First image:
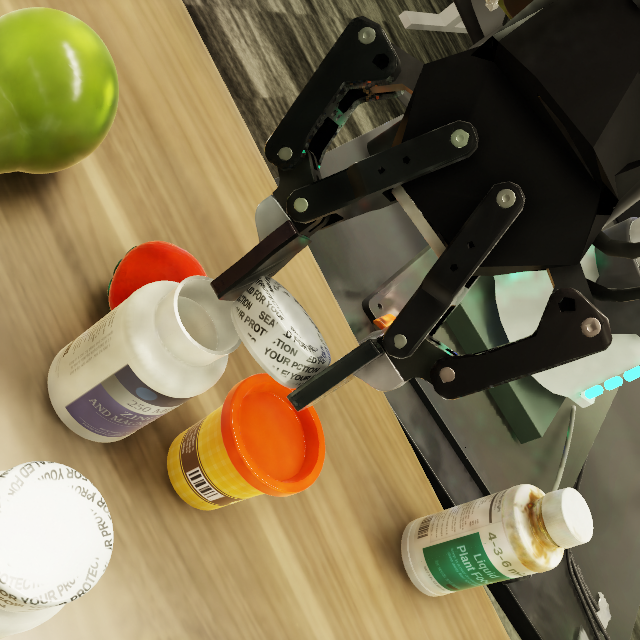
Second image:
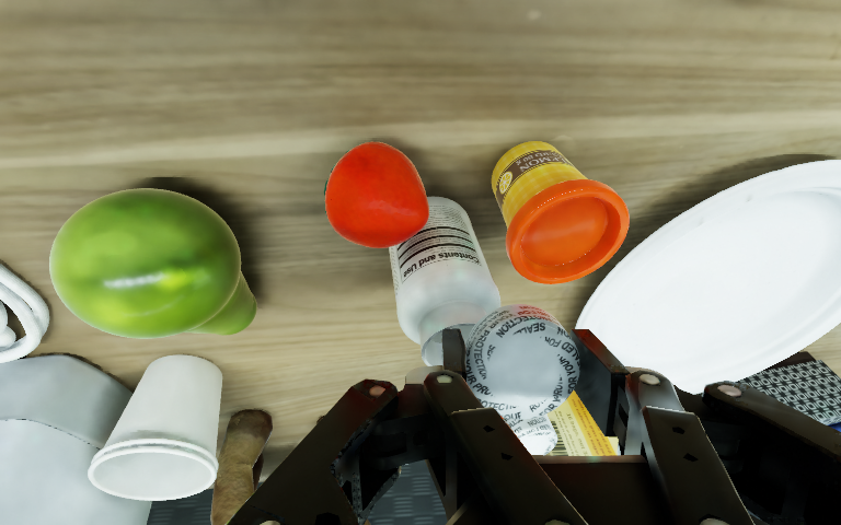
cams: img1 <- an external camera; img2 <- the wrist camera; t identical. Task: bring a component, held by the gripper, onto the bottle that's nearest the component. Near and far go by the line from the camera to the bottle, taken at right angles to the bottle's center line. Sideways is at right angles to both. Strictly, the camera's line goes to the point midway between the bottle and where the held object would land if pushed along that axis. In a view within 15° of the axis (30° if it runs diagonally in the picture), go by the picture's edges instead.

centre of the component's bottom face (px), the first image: (263, 347)
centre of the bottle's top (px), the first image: (210, 314)
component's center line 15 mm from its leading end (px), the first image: (295, 322)
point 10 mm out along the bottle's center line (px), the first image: (227, 303)
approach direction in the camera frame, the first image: [-0.67, 0.40, 0.62]
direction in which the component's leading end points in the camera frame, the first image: [-0.77, 0.60, 0.21]
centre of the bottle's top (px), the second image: (459, 349)
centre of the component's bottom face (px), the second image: (516, 349)
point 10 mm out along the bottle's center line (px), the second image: (465, 370)
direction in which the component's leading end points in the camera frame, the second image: [0.04, -0.27, 0.96]
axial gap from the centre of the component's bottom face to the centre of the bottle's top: 8.8 mm
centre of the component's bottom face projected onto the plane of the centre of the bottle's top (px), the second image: (509, 331)
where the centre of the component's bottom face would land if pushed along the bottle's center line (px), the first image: (248, 356)
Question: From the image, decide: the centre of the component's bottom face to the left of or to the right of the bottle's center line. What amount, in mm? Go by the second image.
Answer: right, 21.0 mm
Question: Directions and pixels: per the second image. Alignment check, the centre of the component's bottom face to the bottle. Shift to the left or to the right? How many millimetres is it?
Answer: left, 21.0 mm
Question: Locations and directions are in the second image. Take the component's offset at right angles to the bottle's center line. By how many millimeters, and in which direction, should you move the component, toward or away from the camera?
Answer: 1.6 mm away from the camera
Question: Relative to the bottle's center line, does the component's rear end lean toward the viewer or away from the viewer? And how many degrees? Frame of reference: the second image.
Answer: toward, 27°
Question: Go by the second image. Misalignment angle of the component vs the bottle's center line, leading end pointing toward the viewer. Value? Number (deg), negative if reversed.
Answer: -27
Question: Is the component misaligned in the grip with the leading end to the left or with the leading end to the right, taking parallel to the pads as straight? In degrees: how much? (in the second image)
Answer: right, 1°
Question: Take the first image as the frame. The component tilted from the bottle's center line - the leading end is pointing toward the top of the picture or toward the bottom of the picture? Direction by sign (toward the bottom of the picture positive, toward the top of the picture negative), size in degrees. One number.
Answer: 6
